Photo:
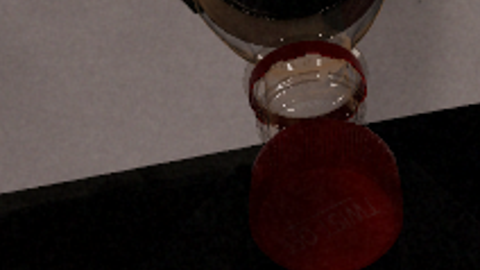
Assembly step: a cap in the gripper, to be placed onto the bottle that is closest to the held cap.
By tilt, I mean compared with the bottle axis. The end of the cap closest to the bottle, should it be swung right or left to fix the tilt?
It should be swung left.

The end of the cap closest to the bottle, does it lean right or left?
It leans right.

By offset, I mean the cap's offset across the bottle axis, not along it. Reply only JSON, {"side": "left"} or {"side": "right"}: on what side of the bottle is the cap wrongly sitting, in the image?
{"side": "right"}

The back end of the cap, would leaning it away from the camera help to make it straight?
Yes

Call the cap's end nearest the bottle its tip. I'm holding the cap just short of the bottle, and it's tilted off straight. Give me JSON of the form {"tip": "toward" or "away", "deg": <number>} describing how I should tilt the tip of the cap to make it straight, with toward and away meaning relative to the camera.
{"tip": "toward", "deg": 17}

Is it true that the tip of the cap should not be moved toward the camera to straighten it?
No

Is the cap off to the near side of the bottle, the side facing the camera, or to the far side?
near
